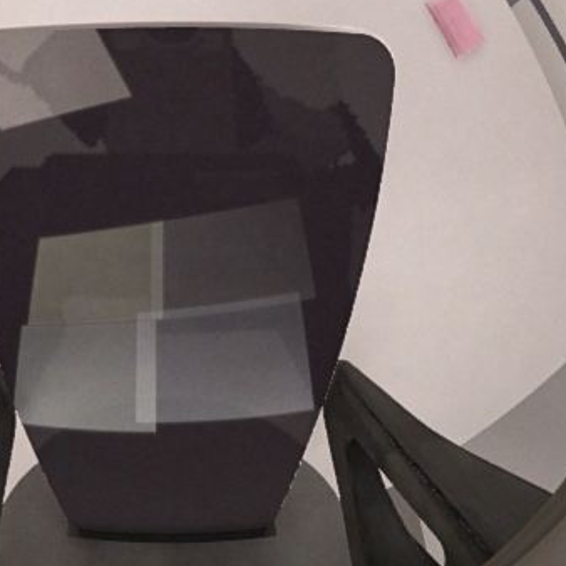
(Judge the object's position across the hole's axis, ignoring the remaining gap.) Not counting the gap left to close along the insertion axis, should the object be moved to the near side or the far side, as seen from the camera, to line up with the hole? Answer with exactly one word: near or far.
near
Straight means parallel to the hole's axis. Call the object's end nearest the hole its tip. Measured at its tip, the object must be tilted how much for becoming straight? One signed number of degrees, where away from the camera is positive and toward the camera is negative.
-10°
